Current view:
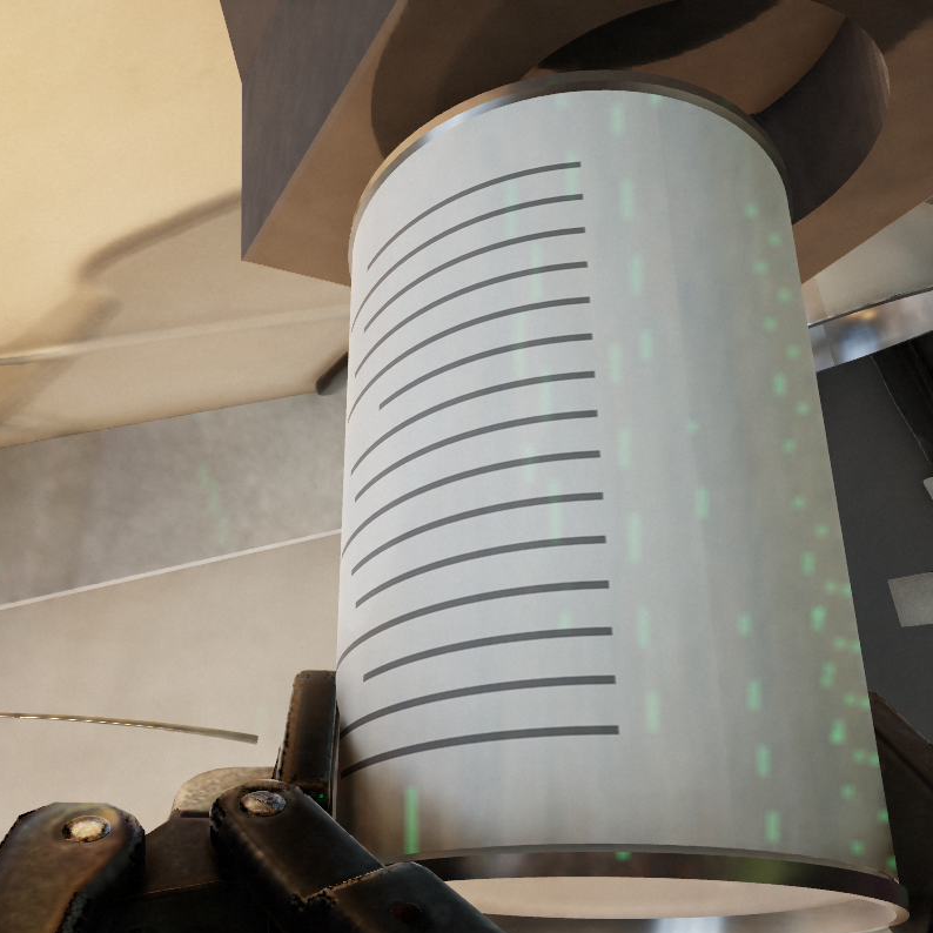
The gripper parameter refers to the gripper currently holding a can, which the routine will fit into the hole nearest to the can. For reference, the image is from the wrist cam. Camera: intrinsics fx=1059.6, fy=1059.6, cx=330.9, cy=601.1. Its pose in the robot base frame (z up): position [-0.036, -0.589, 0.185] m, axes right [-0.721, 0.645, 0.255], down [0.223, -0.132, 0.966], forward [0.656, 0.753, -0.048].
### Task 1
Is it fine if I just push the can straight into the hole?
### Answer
No. Swing the can's back end 6.2 deg away from the camera, pivoting on its leading end. Shift the can 20.1 mm right and 14.3 mm away from the camera. Then slide it straight in.
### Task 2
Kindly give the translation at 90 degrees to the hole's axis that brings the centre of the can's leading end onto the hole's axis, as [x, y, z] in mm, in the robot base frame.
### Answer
[-12.0, 20.3, 7.3]
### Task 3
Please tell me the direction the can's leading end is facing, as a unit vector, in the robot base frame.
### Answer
[0.02, 0.44, -0.90]
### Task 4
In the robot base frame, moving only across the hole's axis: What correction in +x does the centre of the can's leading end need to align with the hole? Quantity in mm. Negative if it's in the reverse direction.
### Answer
-12.0
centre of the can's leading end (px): (561, 249)
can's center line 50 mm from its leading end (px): (575, 502)
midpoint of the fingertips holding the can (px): (564, 714)
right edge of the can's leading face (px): (790, 206)
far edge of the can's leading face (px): (584, 370)
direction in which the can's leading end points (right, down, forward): [0.04, -0.92, 0.39]
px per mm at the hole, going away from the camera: 3.5
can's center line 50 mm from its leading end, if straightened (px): (588, 515)
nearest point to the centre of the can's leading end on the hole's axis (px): (682, 271)
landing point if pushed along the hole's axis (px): (549, 136)
